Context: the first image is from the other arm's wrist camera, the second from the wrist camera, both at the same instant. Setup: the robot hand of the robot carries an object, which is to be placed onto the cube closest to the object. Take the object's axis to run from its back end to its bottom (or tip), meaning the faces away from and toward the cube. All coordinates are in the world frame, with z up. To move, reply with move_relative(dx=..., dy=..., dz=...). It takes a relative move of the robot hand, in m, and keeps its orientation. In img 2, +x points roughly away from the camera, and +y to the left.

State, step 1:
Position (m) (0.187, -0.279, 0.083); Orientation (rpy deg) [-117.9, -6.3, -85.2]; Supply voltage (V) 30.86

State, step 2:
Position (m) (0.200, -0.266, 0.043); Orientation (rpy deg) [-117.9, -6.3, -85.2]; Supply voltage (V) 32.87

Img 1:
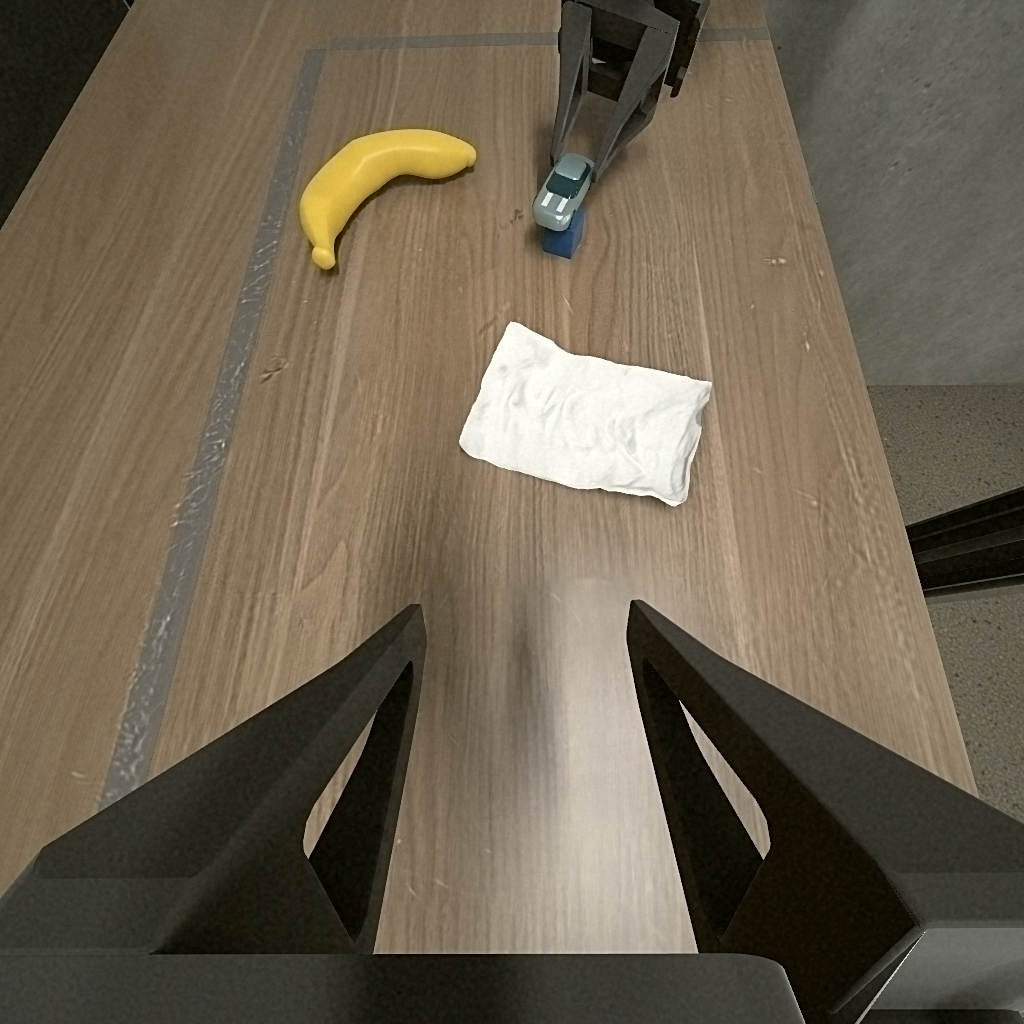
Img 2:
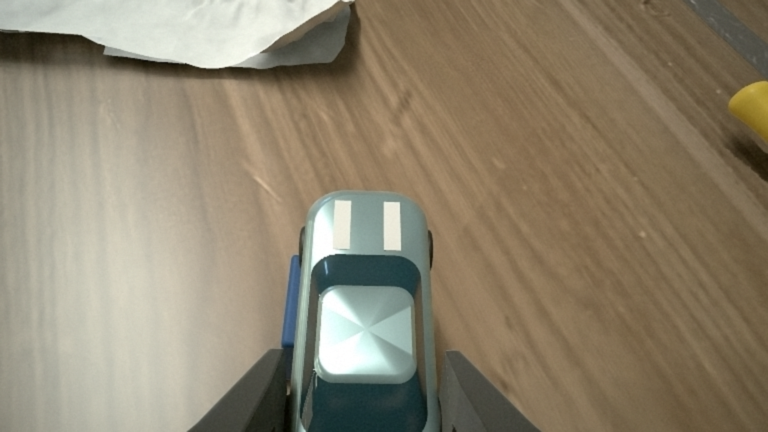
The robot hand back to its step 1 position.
move_relative(dx=-0.013, dy=-0.013, dz=0.040)
